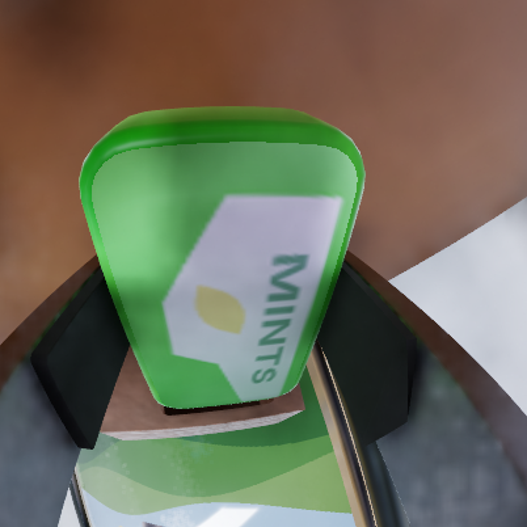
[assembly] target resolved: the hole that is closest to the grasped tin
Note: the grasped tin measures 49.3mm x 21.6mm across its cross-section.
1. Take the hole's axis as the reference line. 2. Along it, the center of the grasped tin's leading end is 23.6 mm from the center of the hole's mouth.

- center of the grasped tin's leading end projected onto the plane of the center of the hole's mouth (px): [218, 395]
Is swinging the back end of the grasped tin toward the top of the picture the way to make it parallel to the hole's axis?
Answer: no
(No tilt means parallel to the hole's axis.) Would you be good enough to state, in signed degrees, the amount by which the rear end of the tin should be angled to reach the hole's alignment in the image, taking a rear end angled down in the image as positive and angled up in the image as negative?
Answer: +13°
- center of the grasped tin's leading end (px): [224, 381]
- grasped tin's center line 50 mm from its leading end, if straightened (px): [252, 318]
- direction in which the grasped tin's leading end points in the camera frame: [-0.02, 0.72, 0.70]
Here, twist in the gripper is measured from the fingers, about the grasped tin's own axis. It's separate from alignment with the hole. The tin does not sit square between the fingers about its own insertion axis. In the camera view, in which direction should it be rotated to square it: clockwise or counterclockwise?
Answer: Clockwise
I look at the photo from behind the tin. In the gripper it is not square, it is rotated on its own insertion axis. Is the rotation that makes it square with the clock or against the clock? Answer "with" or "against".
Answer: with
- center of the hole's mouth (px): [216, 384]
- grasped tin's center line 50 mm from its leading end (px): [223, 277]
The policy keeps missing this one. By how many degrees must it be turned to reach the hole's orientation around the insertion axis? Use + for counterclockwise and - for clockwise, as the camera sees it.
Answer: 2°
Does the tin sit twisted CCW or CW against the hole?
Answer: It sits twisted 2° CW.
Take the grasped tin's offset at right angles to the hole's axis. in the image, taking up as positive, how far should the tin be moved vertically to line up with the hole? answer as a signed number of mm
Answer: +5 mm
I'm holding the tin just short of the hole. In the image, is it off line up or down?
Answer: down
